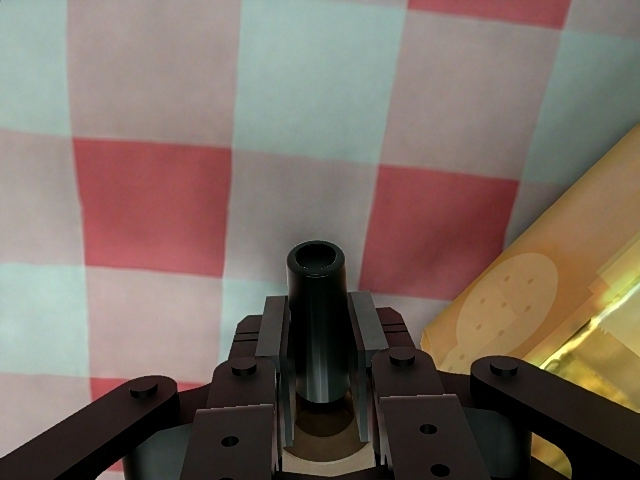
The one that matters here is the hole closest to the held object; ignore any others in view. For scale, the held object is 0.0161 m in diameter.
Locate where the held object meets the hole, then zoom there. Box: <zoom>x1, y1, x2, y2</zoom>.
<zoom>210, 210, 470, 470</zoom>
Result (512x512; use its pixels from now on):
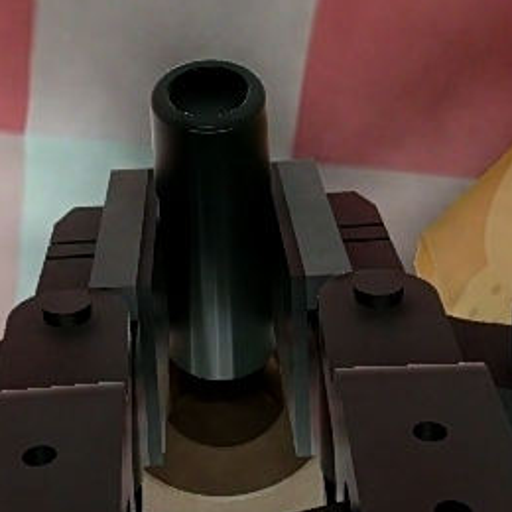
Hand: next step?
Swing the held object's back end 4° toward the camera, pivoting on its leading end. Shift the held object 5 mm toward the camera. Then push it straight in.
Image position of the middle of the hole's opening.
(223, 390)
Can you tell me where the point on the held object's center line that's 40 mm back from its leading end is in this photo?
(209, 114)
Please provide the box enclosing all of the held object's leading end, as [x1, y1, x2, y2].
[164, 292, 278, 382]
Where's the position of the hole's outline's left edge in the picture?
(159, 394)
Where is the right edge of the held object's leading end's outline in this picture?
(278, 331)
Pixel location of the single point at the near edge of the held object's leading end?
(224, 381)
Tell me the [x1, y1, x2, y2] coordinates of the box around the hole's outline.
[159, 337, 286, 447]
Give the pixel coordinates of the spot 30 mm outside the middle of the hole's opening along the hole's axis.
(214, 252)
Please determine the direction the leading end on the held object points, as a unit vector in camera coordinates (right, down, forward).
[0.04, 0.81, 0.59]
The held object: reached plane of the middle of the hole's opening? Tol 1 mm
no
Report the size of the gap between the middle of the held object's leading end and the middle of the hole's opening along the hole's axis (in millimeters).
6 mm
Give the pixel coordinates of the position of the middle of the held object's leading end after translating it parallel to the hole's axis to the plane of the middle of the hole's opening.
(223, 362)
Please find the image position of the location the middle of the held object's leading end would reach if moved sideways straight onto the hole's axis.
(221, 363)
